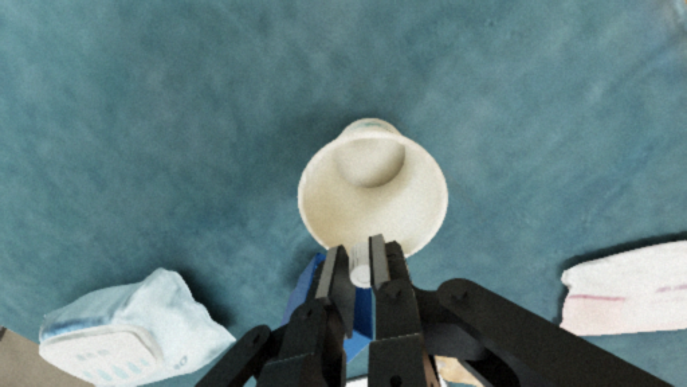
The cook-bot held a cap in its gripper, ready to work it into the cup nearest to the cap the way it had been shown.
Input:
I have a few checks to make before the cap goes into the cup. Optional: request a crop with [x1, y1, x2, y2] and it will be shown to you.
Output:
[200, 90, 480, 370]
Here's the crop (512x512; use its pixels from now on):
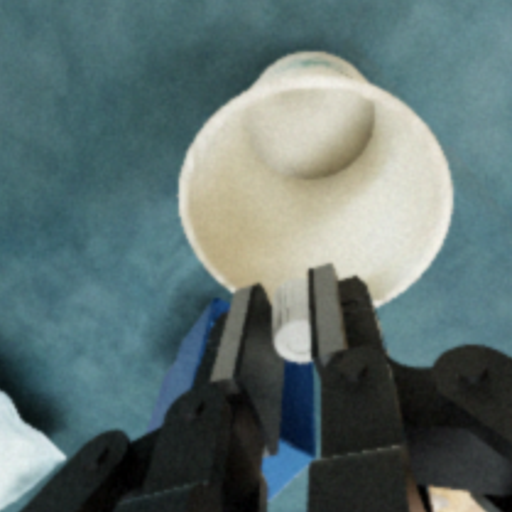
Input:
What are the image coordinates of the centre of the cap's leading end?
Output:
(299, 298)
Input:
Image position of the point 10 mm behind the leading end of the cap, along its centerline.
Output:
(300, 322)
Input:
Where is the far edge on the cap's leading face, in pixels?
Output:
(299, 319)
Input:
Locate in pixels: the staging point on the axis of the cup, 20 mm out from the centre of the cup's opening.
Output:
(314, 253)
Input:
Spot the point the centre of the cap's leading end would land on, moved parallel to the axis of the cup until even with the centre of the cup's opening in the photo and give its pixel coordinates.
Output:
(298, 292)
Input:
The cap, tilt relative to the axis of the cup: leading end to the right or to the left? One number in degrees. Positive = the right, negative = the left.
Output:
-1.6
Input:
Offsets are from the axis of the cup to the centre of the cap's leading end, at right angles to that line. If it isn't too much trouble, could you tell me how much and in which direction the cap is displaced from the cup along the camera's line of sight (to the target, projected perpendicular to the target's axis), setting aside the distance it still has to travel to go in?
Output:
26 mm away from the camera
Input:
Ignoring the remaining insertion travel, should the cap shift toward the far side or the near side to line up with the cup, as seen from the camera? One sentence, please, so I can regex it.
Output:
It should shift toward the near side.
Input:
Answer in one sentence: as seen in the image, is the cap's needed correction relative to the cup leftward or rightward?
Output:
Its needed correction is rightward.
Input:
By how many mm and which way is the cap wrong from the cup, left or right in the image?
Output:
4 mm left
